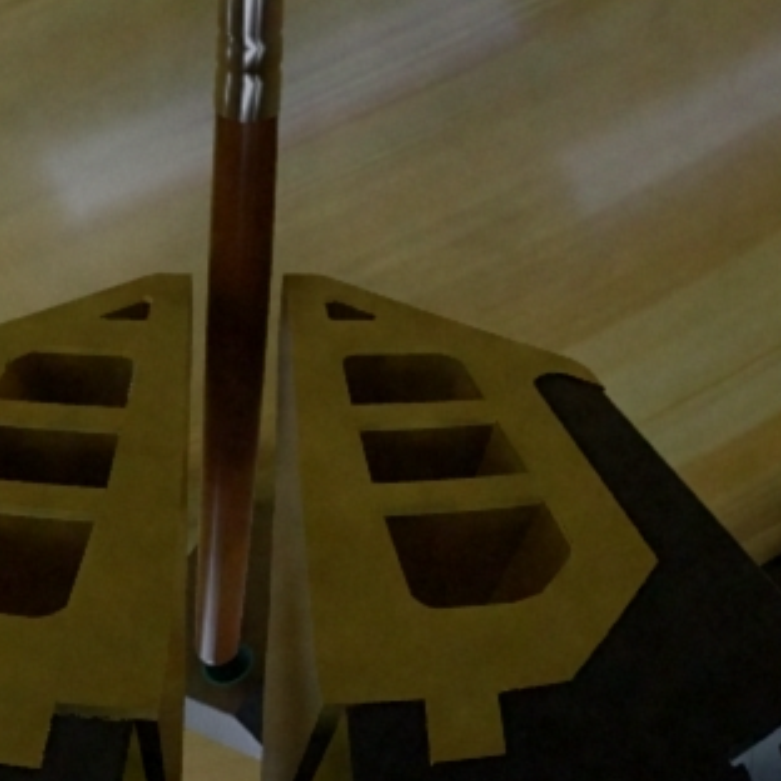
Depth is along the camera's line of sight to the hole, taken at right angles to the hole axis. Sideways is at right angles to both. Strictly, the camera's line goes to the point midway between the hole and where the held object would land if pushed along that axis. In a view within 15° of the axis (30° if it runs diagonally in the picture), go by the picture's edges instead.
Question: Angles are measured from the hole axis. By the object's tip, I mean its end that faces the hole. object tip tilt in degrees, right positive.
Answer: -17

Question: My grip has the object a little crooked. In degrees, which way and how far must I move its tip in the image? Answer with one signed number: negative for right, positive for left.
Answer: -17°

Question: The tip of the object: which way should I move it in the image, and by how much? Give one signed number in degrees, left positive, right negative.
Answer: -17°

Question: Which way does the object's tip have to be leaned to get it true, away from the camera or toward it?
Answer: Toward

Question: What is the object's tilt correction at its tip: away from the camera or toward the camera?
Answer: The tip needs 20° toward the camera.

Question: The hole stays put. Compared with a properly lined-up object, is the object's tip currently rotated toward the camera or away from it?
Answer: The tip is rotated 20° away from the camera.
